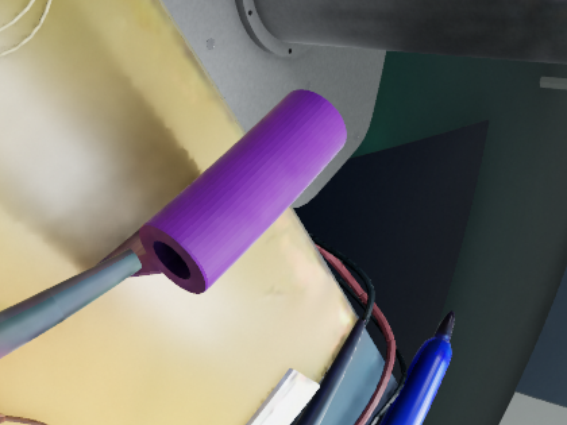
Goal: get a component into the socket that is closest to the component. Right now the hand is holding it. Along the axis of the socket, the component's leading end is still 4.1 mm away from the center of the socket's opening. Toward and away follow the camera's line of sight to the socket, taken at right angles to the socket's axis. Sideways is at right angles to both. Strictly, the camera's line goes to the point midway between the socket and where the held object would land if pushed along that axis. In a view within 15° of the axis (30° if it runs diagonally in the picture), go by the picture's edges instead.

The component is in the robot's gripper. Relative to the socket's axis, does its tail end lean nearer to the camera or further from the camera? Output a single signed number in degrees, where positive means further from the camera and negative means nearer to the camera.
+6
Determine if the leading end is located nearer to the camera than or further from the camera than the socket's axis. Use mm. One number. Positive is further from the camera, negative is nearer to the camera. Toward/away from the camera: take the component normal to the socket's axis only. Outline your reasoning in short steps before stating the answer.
Leading end at [135, 258], socket at [171, 260]
Gap along the axis ≈ 4.1 mm
Pushed straight in, it lands at [148, 246]
Its miss has a component of 7.7 px further from the camera
Scale that way ≈ 1.6 px/mm
Offset = 7.7 / 1.6 = 4.8 mm
Answer: +4.8
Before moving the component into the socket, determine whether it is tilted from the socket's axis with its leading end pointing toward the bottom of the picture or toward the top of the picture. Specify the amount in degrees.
Down, 9 degrees
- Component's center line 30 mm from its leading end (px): [14, 326]
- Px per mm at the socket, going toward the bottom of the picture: 4.6
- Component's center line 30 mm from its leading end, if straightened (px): [28, 344]
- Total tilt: 11 degrees
